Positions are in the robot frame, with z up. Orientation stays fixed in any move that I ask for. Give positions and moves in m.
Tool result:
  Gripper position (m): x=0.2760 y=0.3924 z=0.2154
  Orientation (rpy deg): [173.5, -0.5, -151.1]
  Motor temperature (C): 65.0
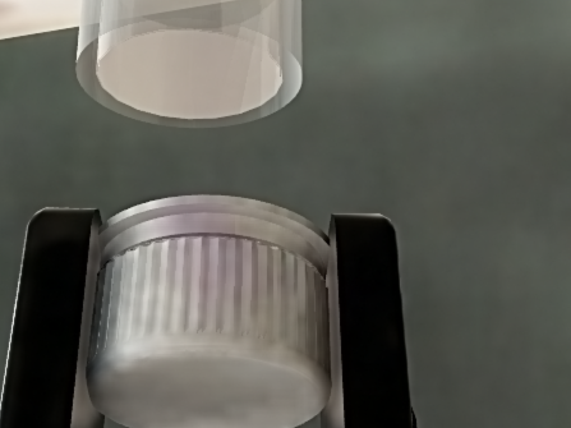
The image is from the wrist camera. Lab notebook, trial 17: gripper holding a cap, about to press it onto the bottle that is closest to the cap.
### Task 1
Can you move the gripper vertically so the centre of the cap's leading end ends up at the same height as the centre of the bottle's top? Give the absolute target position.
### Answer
x=0.2760 y=0.3924 z=0.1927
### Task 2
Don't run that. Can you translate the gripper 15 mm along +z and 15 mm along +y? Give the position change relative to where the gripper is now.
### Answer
x=0.0000 y=0.0150 z=0.0150
